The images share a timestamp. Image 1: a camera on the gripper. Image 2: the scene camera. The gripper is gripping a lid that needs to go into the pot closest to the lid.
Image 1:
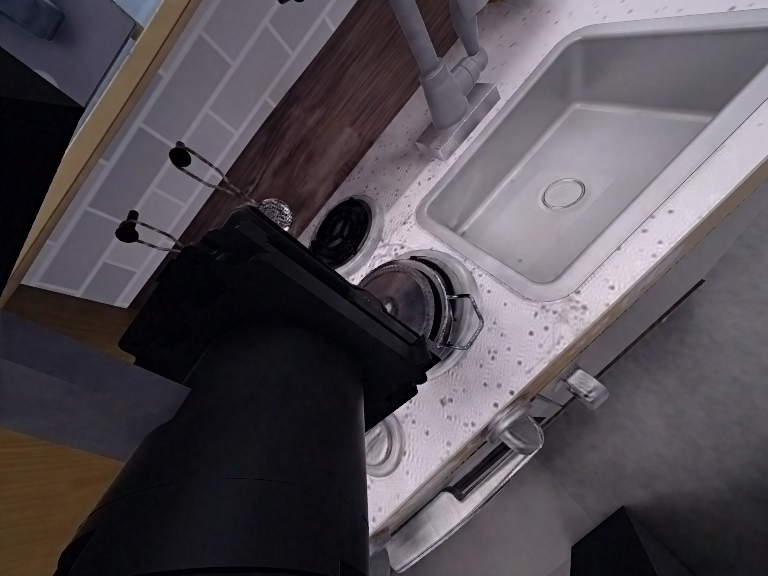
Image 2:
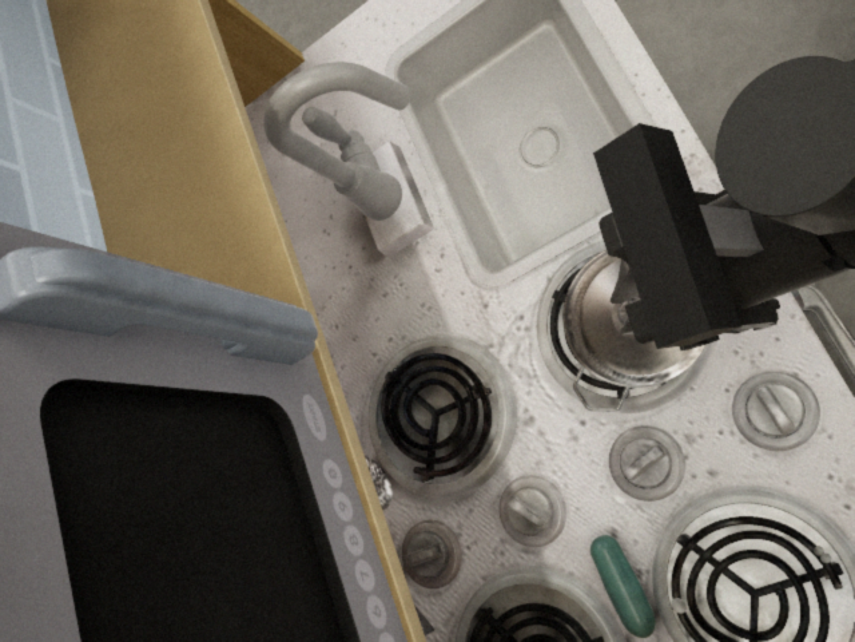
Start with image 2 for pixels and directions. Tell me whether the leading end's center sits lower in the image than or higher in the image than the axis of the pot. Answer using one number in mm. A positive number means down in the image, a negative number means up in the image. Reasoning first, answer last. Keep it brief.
Leading end at (638, 315), pot at (634, 313)
Gap along the axis ≈ 6.4 mm
Pushed straight in, it lands at (640, 316)
Its miss has a component of 3.9 px down in the image
Scale that way ≈ 1.44 px/mm
Offset = 3.9 / 1.44 = 2.7 mm
So: 2.7
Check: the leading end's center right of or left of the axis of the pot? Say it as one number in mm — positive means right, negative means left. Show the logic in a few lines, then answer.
Leading end at (638, 315), pot at (634, 313)
Gap along the axis ≈ 6.4 mm
Pushed straight in, it lands at (640, 316)
Its miss has a component of 5.7 px right
Scale that way ≈ 1.49 px/mm
Offset = 5.7 / 1.49 = 3.8 mm
So: 3.8
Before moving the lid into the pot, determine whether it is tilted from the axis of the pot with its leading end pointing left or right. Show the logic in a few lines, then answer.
Leading end at (638, 315)
10 mm back along its center line: (634, 313)
If it were straight, that would be at (635, 312)
The difference has a component of 0.9 px left
At about 1.54 px/mm, that's 0.9 / 1.54 = 0.6 mm
Its tail end leans asin(0.6 / 10) = 3° that way, so its leading end points right
So: right
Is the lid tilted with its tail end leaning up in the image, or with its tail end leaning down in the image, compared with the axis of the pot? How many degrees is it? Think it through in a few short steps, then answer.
Leading end at (638, 315)
10 mm back along its center line: (634, 313)
If it were straight, that would be at (635, 312)
The difference has a component of 0.9 px down in the image
At about 1.48 px/mm, that's 0.9 / 1.48 = 0.6 mm
Its tail end leans asin(0.6 / 10) = 3° that way, so its leading end points up in the image
So: down, 3 deg
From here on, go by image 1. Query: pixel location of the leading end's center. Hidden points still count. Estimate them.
(381, 317)
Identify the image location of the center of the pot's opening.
(387, 314)
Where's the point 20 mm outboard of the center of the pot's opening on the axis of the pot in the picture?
(373, 307)
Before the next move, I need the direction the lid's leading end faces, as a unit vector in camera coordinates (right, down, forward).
[0.62, 0.38, 0.69]
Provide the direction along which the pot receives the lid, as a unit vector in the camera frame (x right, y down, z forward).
[0.56, 0.36, 0.75]
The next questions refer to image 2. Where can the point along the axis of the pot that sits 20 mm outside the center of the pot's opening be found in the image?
(628, 308)
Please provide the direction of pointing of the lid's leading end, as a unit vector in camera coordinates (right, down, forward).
[0.51, 0.08, 0.86]
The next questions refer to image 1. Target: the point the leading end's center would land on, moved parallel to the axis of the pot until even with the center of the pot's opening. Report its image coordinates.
(386, 320)
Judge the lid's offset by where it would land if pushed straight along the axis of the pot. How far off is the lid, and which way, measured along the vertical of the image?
4.6 mm toward the bottom
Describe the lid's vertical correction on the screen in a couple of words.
Move it up
